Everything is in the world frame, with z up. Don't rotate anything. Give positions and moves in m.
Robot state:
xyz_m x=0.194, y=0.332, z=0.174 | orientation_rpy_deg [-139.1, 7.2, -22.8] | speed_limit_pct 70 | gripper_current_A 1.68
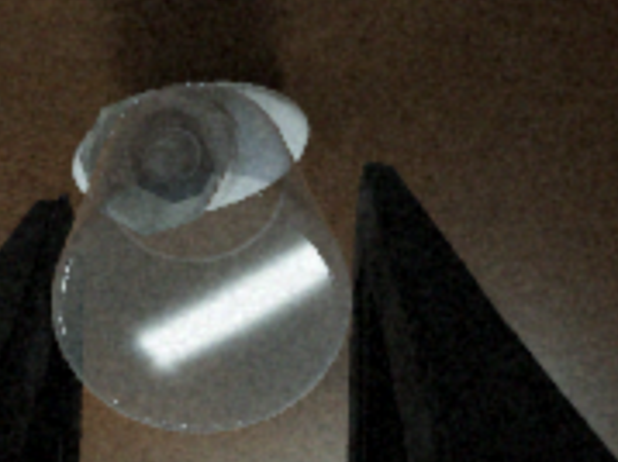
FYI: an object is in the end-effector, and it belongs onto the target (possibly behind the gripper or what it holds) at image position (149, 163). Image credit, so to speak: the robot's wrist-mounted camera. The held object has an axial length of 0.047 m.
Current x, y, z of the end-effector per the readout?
x=0.194, y=0.332, z=0.174
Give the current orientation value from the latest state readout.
[-139.1, 7.2, -22.8]
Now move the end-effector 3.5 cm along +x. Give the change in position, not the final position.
x=0.035, y=0.000, z=0.000
